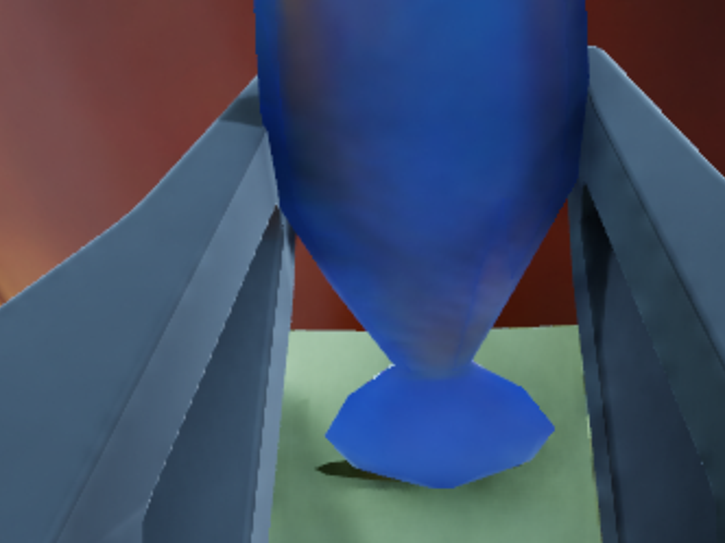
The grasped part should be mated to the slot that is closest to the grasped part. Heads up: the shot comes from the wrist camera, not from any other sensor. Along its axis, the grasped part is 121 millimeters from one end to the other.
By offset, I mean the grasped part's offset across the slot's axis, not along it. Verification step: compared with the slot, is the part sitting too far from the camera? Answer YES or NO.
NO
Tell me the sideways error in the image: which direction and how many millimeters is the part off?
Right, 3.0 mm
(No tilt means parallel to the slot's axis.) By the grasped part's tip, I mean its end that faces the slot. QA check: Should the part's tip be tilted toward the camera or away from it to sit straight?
The tip should be tilted 2° toward the camera.
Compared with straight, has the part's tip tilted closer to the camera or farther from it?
Farther from the camera.
